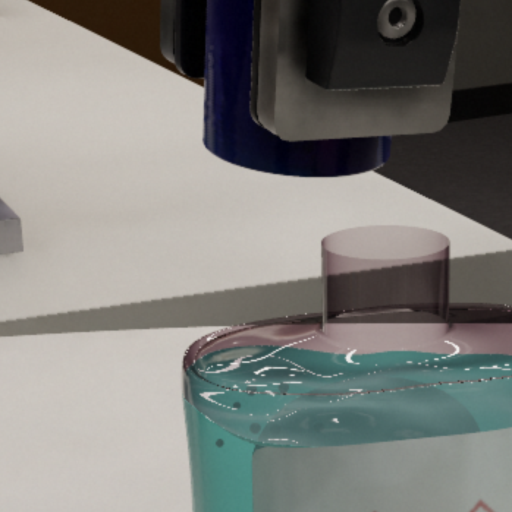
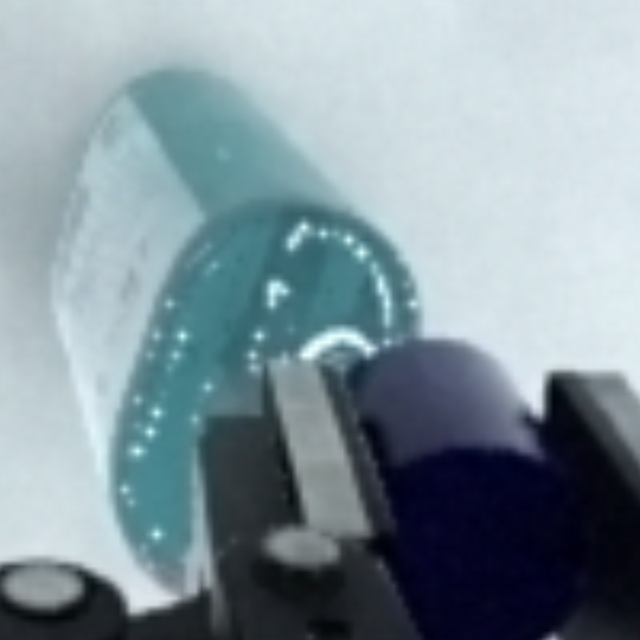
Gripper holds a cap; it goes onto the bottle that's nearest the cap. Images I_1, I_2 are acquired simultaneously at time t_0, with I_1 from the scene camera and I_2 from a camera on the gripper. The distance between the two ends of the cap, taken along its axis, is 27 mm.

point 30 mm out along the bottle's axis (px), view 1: [385, 74]
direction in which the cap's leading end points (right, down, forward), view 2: [0.09, -0.27, 0.96]

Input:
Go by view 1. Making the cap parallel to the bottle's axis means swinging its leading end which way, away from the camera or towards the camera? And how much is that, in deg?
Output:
towards, 5°

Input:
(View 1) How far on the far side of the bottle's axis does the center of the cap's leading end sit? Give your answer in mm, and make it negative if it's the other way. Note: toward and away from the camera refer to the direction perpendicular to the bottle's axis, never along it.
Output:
6.7

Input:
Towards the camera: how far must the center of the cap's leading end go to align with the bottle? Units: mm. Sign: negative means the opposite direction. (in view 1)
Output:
6.7
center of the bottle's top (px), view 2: [272, 426]
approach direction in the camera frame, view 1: [0.01, 0.94, 0.34]

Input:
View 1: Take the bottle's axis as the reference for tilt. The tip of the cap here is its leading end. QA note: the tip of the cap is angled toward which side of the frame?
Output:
Left

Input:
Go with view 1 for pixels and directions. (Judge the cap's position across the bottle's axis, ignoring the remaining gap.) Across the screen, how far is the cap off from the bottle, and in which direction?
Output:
10.4 mm to the left

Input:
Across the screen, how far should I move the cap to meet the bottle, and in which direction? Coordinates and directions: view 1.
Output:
10.4 mm to the right
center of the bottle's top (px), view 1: [387, 327]
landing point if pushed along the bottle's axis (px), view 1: [301, 311]
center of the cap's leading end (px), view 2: [421, 439]
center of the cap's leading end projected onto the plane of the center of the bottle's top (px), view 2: [371, 370]
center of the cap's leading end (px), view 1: [296, 148]
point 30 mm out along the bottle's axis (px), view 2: [334, 542]

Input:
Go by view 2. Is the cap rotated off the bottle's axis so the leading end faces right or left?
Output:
right

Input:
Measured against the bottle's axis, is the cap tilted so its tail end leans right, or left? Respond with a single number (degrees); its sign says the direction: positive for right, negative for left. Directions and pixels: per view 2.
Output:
-7
